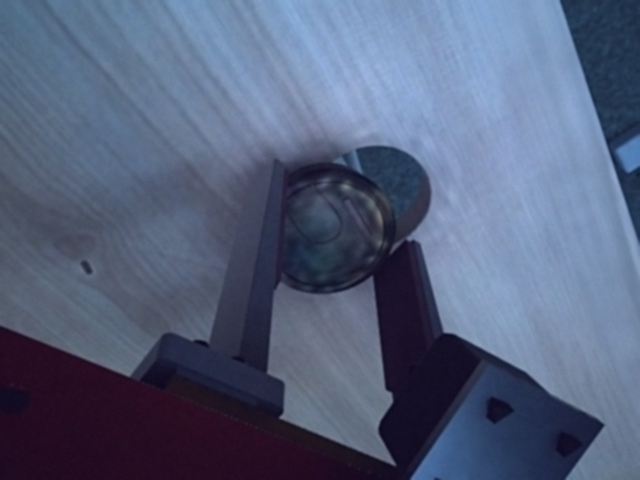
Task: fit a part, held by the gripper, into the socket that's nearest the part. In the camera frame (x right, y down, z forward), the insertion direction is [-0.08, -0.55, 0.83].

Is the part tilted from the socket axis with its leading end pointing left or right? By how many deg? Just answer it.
4° left
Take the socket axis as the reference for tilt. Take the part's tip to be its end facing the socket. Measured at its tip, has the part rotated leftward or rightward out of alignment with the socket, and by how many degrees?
Leftward, 4°
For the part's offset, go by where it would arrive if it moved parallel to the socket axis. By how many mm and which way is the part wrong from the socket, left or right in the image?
19 mm left
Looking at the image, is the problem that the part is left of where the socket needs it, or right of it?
It's left of it.
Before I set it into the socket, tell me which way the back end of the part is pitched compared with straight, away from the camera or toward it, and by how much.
Toward the camera by 5°
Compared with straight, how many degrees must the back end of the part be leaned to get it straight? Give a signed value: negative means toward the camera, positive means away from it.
+5°
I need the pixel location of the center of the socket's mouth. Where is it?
(372, 200)
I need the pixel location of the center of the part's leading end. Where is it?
(323, 216)
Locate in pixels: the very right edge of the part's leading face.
(379, 201)
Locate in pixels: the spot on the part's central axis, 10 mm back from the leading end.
(326, 228)
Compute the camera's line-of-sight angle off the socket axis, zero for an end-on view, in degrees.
31
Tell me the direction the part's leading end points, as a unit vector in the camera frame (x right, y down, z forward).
[-0.13, -0.47, 0.87]
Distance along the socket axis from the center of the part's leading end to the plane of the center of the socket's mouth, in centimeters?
0.7 cm
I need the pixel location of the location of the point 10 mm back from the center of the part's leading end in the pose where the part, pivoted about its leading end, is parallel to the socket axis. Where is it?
(325, 231)
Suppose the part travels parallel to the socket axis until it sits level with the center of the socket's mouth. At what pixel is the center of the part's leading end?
(321, 207)
